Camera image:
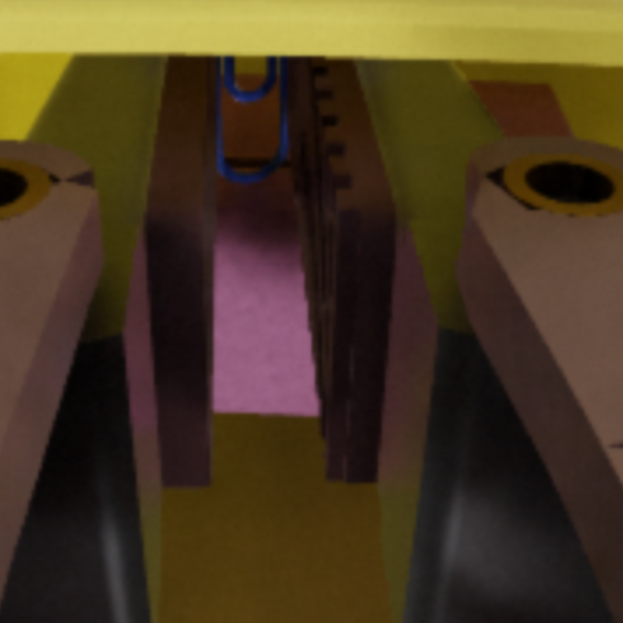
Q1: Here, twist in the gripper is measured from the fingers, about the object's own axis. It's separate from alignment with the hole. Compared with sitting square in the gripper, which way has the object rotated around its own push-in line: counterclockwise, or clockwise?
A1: It has rotated counterclockwise, by 21 degrees.
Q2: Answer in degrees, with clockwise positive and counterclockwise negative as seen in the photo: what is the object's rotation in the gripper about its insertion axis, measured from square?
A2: -21°
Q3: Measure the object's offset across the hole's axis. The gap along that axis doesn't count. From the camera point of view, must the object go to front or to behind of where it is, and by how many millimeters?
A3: To behind, 7 mm
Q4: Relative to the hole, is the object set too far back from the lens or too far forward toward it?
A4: Too far forward toward the lens, 7 mm.
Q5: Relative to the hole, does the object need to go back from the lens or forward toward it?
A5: Back from the lens, 7 mm.
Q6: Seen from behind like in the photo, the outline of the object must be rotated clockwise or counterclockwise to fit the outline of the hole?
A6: clockwise
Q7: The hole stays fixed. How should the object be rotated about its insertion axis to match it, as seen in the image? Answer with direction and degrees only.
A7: clockwise 26 degrees
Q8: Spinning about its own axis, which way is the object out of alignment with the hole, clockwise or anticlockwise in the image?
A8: It's out anticlockwise.
